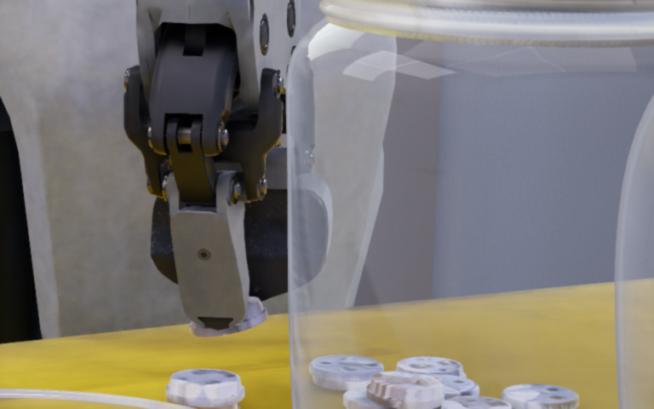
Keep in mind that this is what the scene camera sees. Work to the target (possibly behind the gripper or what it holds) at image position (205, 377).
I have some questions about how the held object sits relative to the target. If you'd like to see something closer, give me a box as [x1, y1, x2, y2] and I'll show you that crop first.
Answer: [130, 229, 310, 409]
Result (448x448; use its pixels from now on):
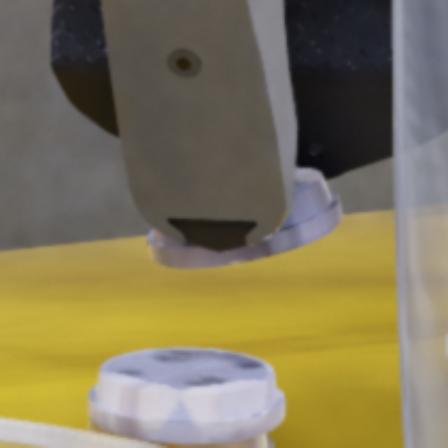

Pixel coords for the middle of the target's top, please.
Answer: (187, 369)

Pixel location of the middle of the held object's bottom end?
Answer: (247, 240)

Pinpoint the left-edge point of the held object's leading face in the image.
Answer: (151, 260)

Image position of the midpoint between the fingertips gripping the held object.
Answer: (241, 239)

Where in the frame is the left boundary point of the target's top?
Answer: (97, 367)

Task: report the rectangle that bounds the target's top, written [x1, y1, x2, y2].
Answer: [99, 347, 274, 392]

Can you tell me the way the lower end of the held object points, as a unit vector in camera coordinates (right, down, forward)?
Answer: [0.20, 0.96, 0.18]

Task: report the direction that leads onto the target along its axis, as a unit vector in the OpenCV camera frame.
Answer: [-0.03, 0.98, 0.18]

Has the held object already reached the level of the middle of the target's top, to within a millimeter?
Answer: no

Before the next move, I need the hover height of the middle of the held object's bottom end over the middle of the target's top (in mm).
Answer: 16 mm

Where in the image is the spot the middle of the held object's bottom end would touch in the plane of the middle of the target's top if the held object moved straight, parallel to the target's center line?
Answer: (244, 359)

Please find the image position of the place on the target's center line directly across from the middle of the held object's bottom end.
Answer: (190, 249)

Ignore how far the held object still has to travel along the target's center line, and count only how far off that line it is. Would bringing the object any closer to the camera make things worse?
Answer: No

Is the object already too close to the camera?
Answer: No

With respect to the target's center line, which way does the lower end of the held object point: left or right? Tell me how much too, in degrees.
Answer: right, 13.3°

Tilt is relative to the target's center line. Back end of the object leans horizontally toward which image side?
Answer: Left
